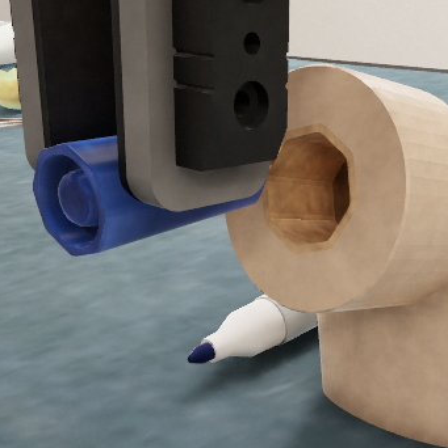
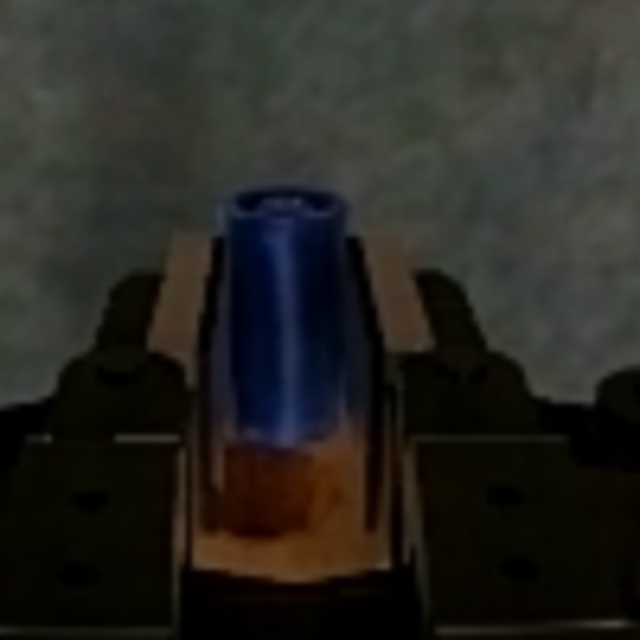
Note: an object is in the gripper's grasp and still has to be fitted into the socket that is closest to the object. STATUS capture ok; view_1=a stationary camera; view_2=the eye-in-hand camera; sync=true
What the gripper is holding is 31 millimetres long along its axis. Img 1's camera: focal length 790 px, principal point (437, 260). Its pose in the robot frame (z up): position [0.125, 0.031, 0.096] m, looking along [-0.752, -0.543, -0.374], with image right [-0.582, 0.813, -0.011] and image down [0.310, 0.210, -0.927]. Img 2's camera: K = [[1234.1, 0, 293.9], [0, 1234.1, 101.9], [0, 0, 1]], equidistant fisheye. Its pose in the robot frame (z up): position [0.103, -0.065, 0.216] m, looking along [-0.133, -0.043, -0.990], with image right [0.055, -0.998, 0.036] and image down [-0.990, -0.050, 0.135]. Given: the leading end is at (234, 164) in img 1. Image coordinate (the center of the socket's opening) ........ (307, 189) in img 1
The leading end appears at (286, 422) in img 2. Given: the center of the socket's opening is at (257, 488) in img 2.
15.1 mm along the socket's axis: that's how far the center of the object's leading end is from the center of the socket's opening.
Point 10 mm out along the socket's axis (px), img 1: (266, 185)
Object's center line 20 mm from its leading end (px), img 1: (134, 186)
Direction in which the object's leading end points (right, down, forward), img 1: [0.53, -0.27, 0.80]
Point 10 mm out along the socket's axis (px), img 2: (260, 436)
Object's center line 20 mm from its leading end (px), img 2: (285, 283)
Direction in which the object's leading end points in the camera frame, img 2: [0.00, 0.98, 0.19]
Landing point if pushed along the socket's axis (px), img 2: (279, 502)
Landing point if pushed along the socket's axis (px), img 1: (296, 171)
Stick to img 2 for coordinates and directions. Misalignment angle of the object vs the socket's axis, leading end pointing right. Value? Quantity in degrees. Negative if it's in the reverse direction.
4
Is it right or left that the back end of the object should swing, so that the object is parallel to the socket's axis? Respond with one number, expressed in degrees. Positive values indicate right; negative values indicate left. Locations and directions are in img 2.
4
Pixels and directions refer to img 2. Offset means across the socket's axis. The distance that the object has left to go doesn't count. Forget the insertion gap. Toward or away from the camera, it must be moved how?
Away from the camera
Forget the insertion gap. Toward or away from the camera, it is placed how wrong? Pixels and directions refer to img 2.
Too much toward the camera
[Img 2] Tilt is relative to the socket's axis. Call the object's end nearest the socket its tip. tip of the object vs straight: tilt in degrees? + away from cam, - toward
-14°
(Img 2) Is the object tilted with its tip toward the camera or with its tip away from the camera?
It's tilted 14° with its tip toward the camera.
